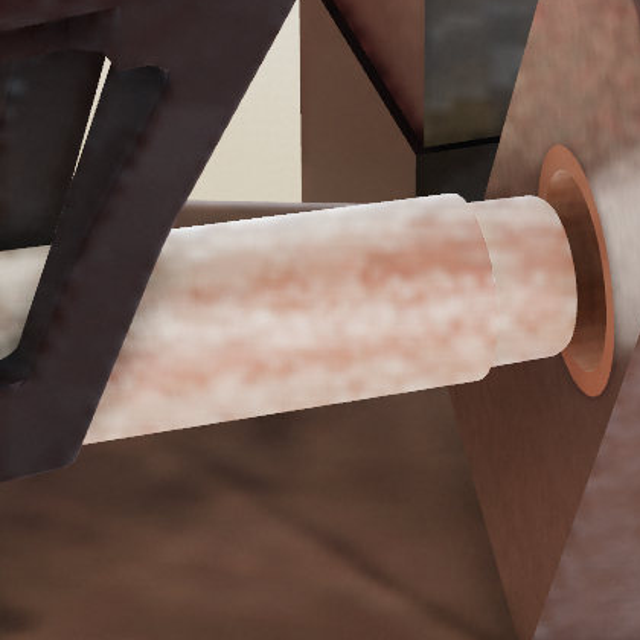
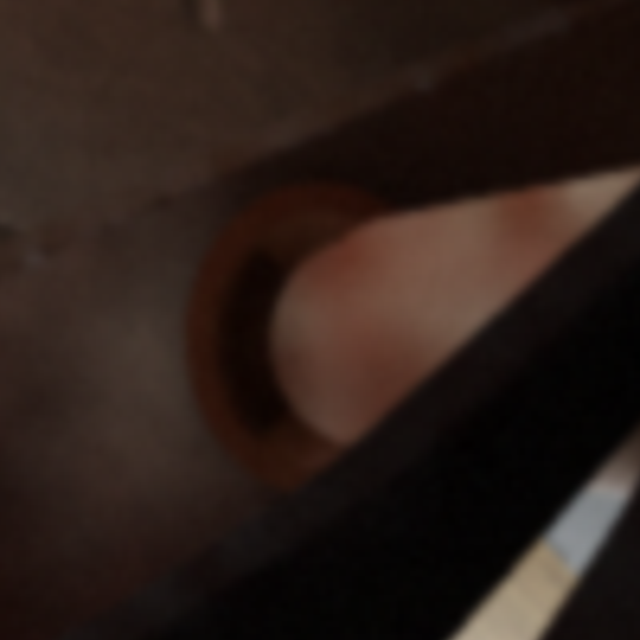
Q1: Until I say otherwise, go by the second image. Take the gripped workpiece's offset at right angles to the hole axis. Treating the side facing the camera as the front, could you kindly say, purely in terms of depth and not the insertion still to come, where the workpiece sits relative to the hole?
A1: Behind it
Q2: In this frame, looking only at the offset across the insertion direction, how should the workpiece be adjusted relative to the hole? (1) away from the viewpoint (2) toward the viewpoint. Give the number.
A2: 2
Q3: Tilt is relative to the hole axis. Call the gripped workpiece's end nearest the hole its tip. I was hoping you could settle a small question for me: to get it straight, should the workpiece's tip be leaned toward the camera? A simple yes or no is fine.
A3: Yes
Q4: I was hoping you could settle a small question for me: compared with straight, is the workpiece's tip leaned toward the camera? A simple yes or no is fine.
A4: No
